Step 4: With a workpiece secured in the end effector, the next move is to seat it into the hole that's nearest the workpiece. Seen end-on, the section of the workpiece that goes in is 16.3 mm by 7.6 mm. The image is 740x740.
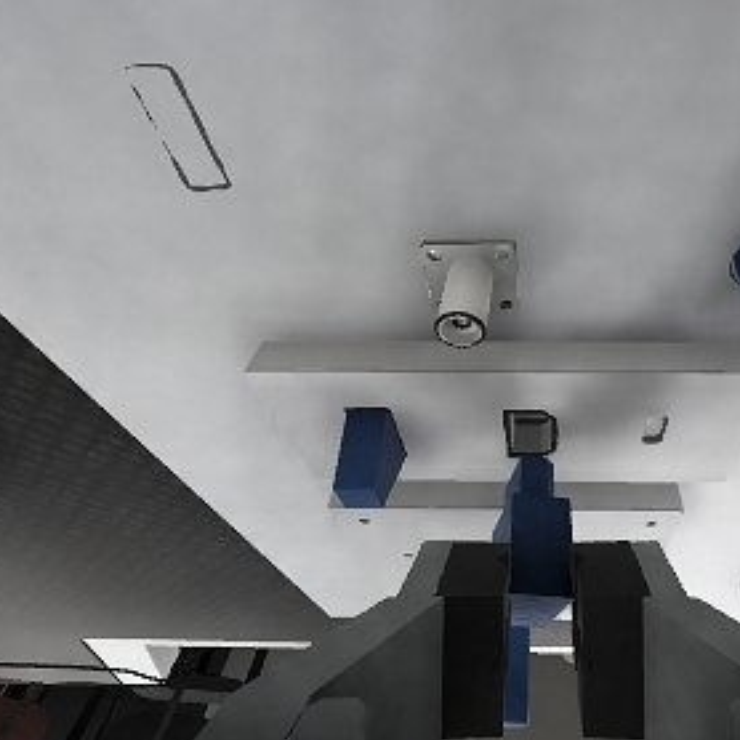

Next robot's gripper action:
Roll the workpiece 15 deg counterclockwise, as seen from its back end. Then slide it straight in.
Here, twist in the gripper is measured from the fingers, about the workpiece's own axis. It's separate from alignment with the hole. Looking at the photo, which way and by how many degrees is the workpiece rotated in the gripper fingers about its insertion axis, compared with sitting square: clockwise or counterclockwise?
clockwise, 14°
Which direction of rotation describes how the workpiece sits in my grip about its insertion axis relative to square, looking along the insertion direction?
Clockwise
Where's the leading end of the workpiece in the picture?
[529, 474]
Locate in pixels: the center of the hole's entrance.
[531, 435]
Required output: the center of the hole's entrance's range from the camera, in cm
11.3 cm
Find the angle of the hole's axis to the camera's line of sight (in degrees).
60 deg
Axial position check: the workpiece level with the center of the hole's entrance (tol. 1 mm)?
No
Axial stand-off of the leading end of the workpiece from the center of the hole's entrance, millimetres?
9.7 mm
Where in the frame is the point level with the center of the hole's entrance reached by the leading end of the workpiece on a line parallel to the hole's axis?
[530, 434]
